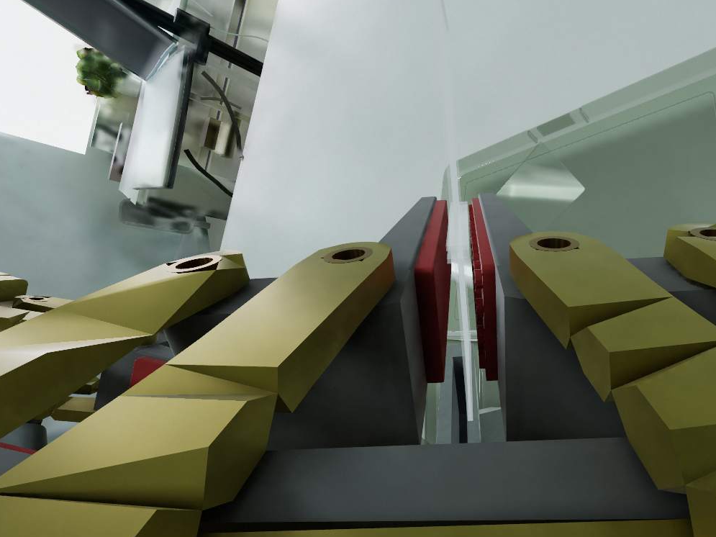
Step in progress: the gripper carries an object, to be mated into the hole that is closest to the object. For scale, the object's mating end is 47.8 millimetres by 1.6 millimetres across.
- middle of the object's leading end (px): (469, 371)
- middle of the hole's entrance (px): (459, 394)
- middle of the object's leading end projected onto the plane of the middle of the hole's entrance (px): (473, 413)
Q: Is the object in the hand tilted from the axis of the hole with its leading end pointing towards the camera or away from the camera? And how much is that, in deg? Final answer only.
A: away, 1 degree
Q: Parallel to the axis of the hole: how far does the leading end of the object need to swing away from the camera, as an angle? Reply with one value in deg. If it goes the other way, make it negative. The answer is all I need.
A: -1
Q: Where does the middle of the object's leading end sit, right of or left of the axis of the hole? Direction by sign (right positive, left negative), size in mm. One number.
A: 5
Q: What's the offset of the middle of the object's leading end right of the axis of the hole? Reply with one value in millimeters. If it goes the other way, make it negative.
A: 5
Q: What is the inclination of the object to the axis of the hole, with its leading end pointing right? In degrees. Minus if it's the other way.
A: -1
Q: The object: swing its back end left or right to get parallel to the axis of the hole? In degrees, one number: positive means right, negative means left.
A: -1
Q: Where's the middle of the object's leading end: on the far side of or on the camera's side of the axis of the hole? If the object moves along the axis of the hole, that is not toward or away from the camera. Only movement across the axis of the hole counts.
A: camera's side
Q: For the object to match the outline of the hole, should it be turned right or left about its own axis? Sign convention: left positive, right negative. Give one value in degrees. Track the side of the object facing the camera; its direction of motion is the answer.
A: -1
